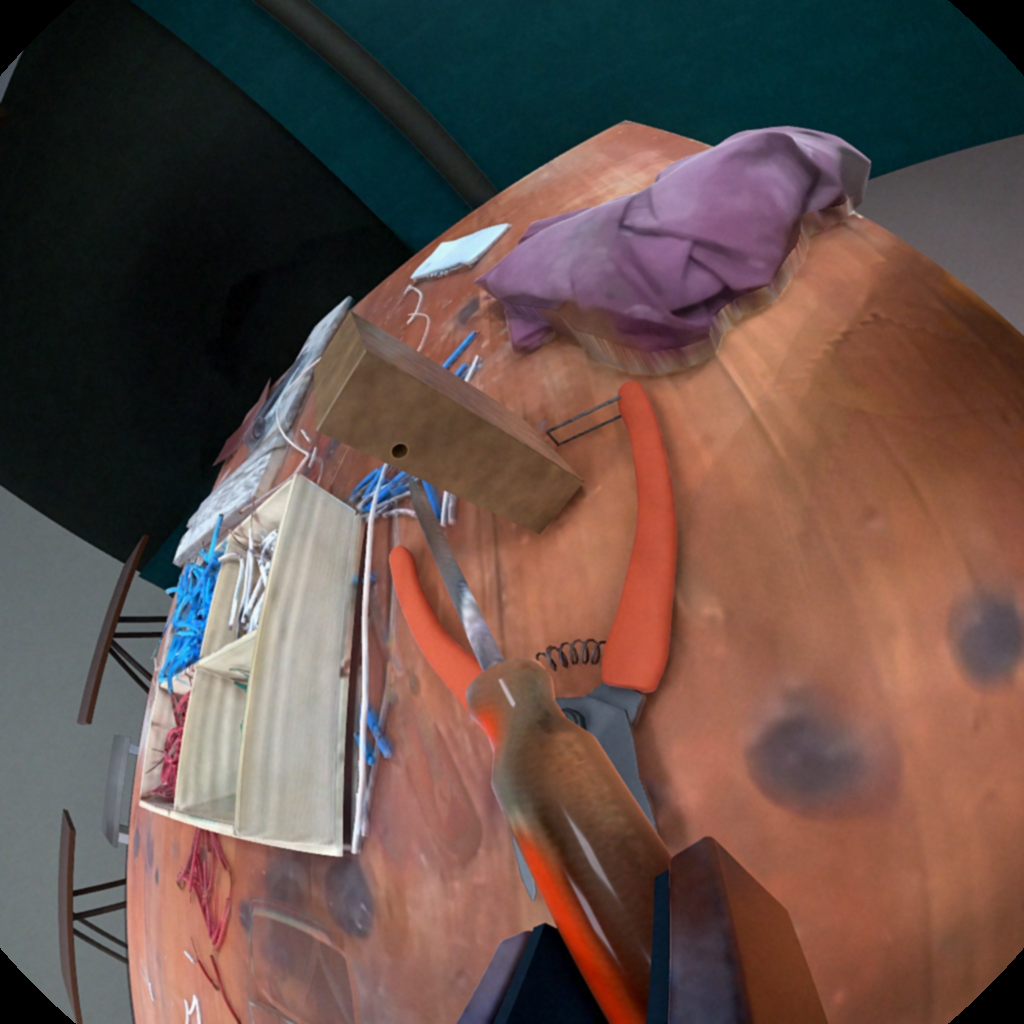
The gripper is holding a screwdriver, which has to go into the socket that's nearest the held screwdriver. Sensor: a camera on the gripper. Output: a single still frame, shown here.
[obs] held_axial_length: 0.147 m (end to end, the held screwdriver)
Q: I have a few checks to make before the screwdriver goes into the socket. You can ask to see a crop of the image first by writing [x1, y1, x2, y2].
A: [350, 410, 500, 560]
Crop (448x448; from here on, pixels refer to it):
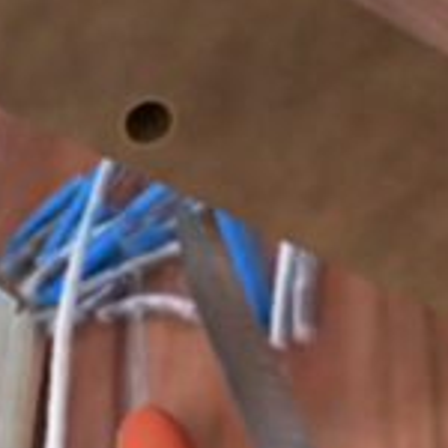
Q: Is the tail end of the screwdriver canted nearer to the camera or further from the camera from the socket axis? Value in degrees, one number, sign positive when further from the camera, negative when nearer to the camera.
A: -1
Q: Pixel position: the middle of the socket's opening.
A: (148, 122)
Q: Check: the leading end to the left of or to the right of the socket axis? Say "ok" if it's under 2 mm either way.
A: ok
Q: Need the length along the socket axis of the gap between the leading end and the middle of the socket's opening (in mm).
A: 22.4 mm
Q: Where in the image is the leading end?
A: (186, 219)
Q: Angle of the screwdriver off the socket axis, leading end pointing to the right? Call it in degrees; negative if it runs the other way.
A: -1
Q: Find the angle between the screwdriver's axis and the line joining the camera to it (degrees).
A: 33 degrees
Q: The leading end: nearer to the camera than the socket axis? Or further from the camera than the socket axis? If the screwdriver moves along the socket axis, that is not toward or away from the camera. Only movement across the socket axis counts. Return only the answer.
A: nearer
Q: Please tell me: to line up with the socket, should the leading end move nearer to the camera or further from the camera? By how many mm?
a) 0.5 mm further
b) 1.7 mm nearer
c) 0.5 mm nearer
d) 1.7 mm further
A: d
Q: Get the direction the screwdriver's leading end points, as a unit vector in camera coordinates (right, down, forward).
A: [-0.39, -0.55, 0.74]
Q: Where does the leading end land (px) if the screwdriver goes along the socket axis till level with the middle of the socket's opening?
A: (143, 109)
